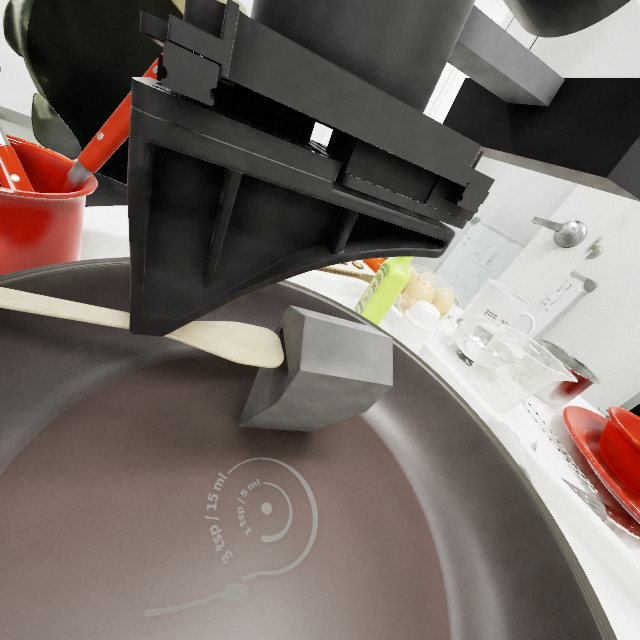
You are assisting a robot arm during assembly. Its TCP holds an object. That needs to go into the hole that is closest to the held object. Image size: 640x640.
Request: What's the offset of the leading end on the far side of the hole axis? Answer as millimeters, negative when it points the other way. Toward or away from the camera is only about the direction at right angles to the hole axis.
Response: 1
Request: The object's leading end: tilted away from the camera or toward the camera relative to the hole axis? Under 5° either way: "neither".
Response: neither
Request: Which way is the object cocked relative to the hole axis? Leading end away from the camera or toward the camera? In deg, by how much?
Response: 0.0°
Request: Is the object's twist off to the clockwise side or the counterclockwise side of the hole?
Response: counterclockwise
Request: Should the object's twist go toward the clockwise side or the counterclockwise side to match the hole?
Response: clockwise
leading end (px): (281, 349)
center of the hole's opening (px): (283, 350)
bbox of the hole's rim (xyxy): [279, 326, 288, 378]
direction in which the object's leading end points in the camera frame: [0.87, 0.21, 0.44]
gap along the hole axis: 1 mm
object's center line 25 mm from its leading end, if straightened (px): (232, 339)
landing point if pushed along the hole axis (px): (283, 349)
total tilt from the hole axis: 0.5°
